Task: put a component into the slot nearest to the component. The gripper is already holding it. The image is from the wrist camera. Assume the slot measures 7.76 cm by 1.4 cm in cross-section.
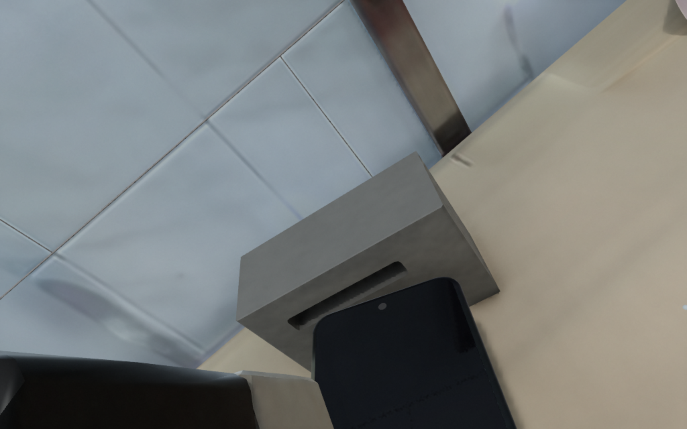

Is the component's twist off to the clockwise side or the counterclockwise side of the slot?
clockwise
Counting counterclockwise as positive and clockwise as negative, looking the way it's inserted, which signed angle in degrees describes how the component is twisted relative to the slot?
-11°
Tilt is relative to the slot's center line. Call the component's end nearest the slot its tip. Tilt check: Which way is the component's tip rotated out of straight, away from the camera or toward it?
The tip is rotated 8° away from the camera.
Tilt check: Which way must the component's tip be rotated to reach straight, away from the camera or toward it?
The tip must be rotated 8° toward the camera.
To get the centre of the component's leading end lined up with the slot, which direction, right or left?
left
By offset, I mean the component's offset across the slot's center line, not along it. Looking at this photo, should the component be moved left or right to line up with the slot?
It should be moved left.
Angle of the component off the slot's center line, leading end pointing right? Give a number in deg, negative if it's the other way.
+4
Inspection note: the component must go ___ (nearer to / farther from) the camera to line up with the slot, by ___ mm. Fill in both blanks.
Farther from, 17.8 mm
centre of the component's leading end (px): (385, 302)
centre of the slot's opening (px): (346, 297)
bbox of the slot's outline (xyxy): [285, 259, 410, 331]
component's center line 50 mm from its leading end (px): (398, 386)
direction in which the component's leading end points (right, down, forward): [-0.03, -0.52, 0.85]
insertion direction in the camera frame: [-0.13, -0.62, 0.77]
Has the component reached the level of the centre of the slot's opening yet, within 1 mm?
no
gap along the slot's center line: 23.8 mm
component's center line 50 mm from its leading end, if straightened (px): (408, 394)
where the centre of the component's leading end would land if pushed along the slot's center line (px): (376, 269)
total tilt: 9 degrees
